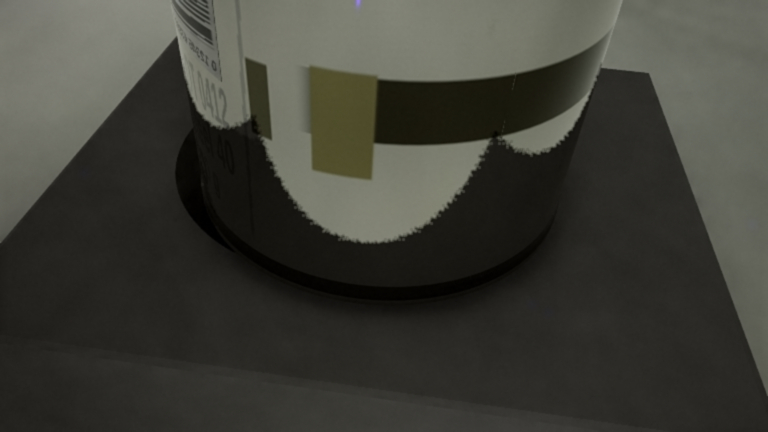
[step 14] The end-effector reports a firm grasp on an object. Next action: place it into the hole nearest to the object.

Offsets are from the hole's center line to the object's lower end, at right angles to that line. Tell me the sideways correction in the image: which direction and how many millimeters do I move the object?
Left, 6.9 mm
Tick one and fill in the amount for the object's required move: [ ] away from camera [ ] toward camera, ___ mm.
Away from camera, 6.9 mm
